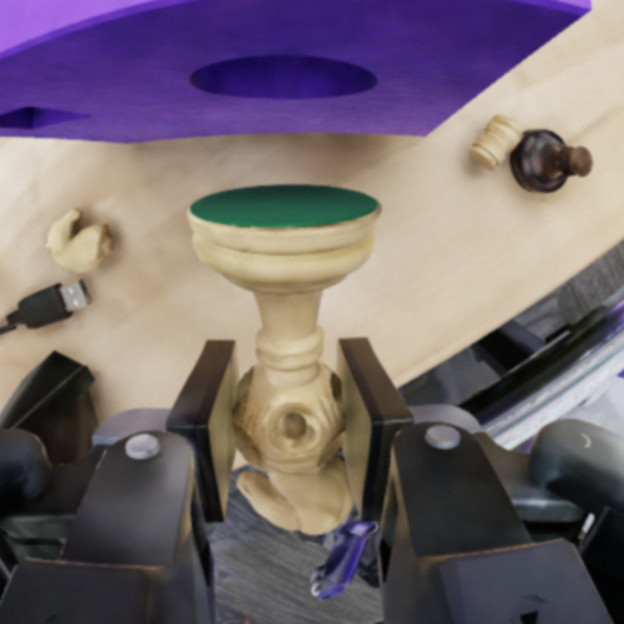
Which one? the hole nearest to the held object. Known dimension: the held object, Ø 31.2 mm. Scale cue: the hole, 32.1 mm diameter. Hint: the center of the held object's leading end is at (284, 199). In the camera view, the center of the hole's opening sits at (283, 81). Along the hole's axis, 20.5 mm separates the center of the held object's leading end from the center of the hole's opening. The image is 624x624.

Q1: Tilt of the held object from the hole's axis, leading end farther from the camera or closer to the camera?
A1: closer

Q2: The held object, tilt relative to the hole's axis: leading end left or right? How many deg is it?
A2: 1° left

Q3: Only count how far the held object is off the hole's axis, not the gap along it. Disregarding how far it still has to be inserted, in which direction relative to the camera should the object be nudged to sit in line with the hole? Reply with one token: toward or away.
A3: away

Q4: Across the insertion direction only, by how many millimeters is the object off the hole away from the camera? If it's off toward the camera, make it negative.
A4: -4.9 mm

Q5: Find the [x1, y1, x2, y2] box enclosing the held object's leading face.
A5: [187, 183, 381, 223]

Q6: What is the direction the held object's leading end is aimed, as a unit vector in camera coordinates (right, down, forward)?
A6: [0.00, -0.91, -0.42]

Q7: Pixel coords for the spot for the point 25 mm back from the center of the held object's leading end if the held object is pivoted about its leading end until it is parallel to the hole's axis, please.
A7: (284, 344)

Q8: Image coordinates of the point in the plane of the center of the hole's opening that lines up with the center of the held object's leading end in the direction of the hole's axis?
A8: (286, 74)

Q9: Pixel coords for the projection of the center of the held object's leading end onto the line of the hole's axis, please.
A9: (281, 197)
